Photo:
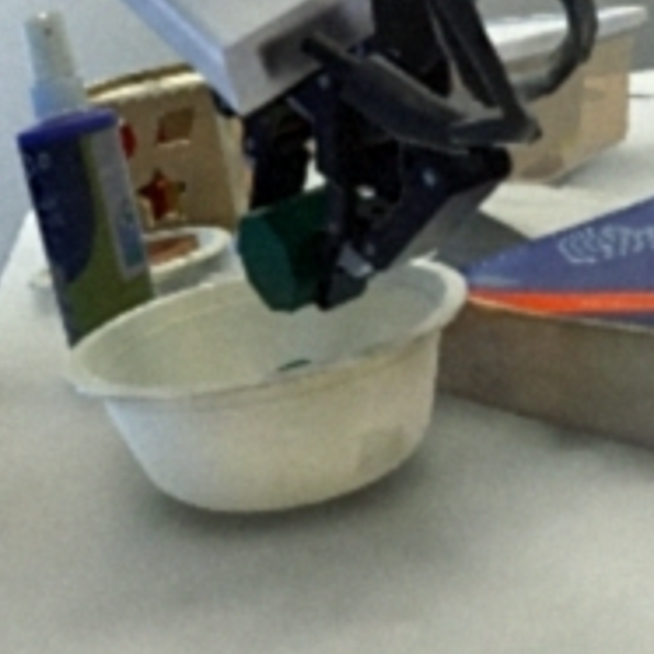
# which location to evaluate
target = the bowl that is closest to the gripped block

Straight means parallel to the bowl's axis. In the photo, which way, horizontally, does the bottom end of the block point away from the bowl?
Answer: Right

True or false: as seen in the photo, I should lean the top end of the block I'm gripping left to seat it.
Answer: False

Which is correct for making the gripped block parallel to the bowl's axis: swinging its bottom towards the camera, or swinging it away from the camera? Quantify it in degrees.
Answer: away, 1.5°

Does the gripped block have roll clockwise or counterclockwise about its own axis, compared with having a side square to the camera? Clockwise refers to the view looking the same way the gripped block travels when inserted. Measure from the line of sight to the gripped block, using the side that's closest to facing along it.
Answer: counterclockwise
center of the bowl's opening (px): (262, 317)
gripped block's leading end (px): (323, 292)
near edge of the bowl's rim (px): (267, 374)
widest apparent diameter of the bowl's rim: 370 px
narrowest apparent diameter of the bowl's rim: 98 px
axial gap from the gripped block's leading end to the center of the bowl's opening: 4.9 mm
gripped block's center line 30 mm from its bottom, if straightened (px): (309, 215)
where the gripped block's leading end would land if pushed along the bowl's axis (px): (326, 305)
